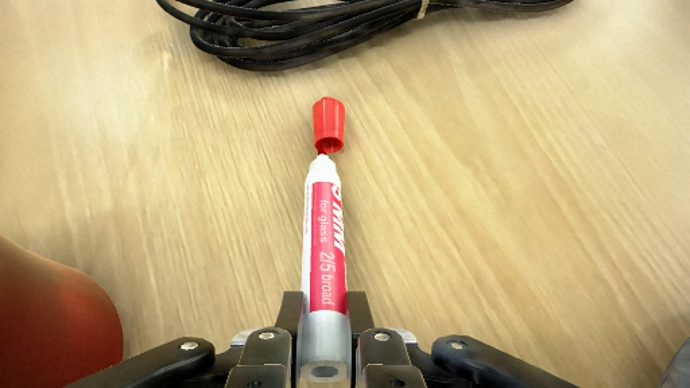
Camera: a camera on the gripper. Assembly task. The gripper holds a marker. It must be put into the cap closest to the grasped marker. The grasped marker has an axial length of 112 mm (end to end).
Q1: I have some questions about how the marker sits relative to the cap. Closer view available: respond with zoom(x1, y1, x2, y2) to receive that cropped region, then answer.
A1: zoom(270, 70, 410, 210)
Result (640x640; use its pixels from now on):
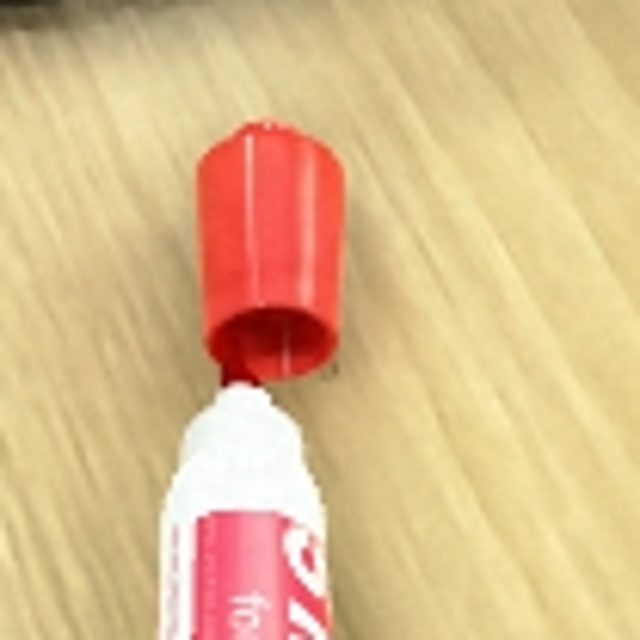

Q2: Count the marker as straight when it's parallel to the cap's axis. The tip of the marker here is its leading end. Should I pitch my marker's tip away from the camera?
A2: No.
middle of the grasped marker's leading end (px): (235, 365)
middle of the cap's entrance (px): (271, 344)
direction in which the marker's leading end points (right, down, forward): [-0.04, -0.71, 0.70]
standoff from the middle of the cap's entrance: 4 mm
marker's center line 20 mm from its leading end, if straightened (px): (235, 522)
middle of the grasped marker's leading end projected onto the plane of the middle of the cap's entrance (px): (235, 335)
